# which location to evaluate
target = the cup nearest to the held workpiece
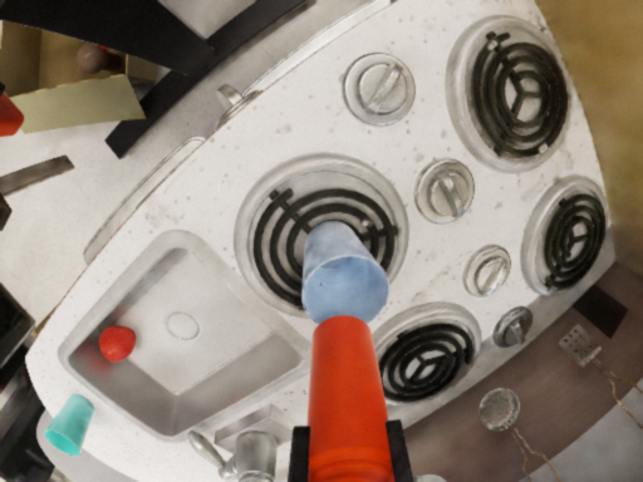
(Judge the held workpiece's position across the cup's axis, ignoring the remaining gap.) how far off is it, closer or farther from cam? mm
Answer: farther, 21 mm
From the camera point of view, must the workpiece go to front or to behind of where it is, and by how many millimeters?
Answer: To front, 21 mm
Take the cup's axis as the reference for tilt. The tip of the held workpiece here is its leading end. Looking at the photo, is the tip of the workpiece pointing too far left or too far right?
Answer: It's pointing too far right.
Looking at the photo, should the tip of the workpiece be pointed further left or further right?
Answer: It should be pointed further left.
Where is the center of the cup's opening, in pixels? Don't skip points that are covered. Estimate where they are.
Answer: (346, 295)
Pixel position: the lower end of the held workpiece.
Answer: (342, 338)
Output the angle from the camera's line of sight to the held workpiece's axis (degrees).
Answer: 39
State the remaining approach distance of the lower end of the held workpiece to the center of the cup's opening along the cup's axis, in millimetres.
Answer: 8 mm
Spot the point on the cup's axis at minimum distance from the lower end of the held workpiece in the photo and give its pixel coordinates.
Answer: (349, 303)
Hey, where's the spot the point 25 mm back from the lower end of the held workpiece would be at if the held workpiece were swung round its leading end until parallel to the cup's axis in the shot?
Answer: (350, 369)
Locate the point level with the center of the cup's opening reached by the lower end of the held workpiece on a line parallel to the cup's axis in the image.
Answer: (340, 329)
